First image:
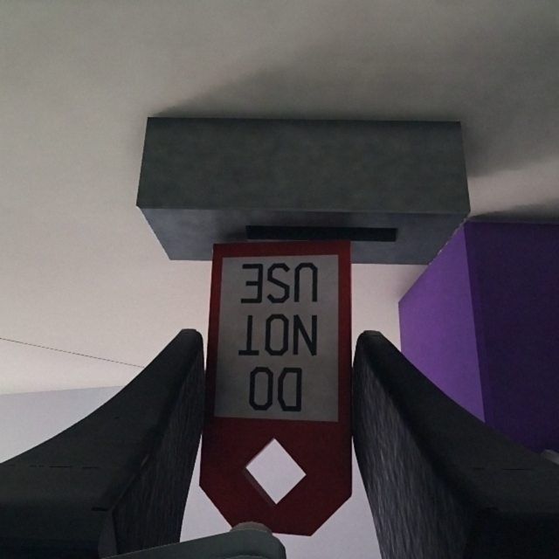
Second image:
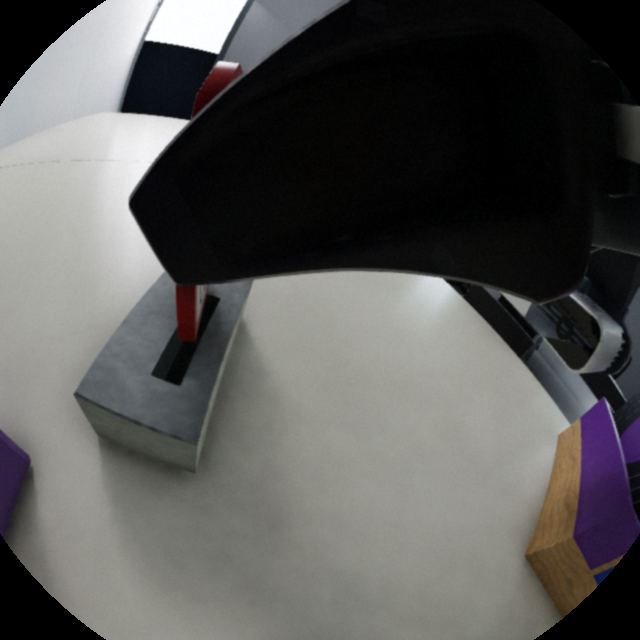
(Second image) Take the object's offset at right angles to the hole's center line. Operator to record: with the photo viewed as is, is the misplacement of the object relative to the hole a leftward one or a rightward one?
Rightward
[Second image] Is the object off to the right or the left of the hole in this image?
The right
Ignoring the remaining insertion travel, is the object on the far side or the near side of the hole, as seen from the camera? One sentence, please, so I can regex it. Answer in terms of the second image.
It is on the far side.
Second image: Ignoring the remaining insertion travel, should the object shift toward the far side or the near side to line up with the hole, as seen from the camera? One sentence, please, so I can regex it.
It should shift toward the near side.
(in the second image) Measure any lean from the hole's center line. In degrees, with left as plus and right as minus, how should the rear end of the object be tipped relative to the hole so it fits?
-6°
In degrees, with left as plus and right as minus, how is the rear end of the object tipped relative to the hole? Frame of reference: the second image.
+6°
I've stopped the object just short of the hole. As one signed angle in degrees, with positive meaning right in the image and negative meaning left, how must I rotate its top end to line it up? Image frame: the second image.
6°
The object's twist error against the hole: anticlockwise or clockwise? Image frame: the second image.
The twist error is anticlockwise.
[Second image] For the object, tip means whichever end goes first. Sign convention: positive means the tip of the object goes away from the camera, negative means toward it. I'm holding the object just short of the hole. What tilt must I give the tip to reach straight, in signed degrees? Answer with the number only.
2
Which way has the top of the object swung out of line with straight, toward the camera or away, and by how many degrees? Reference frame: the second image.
Away from the camera, 2°
